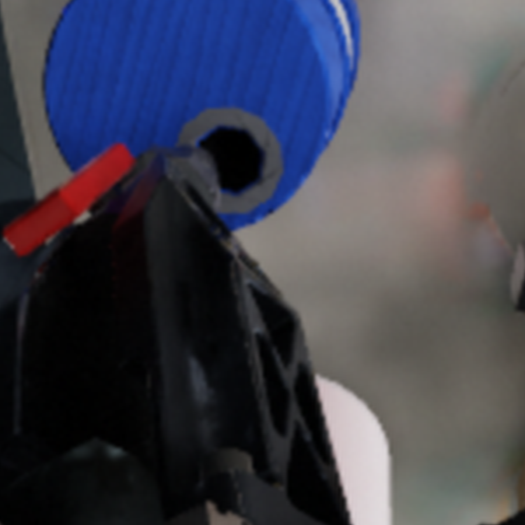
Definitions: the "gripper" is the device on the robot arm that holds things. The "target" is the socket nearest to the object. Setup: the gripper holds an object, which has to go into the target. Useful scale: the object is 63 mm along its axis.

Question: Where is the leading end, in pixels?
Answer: [193, 168]
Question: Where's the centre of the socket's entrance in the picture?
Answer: [228, 161]
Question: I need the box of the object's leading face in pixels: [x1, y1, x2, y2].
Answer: [168, 143, 218, 193]
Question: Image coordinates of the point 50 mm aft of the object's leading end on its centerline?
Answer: [115, 257]
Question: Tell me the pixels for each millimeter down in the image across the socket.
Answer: 4.8
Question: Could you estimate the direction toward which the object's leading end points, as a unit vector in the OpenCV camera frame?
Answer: [0.13, -0.17, 0.98]
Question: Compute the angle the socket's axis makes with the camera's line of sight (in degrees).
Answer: 20°
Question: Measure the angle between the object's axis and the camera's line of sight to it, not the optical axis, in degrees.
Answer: 22°
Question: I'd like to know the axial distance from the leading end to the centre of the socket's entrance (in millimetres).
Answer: 1.0 mm
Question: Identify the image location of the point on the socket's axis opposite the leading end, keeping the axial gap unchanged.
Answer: [227, 162]
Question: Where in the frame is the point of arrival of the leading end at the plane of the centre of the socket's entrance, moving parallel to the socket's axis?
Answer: [194, 167]
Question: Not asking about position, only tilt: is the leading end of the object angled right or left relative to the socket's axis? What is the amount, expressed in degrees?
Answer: right, 1°
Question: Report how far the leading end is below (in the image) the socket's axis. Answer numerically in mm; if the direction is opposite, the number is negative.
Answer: 1.6
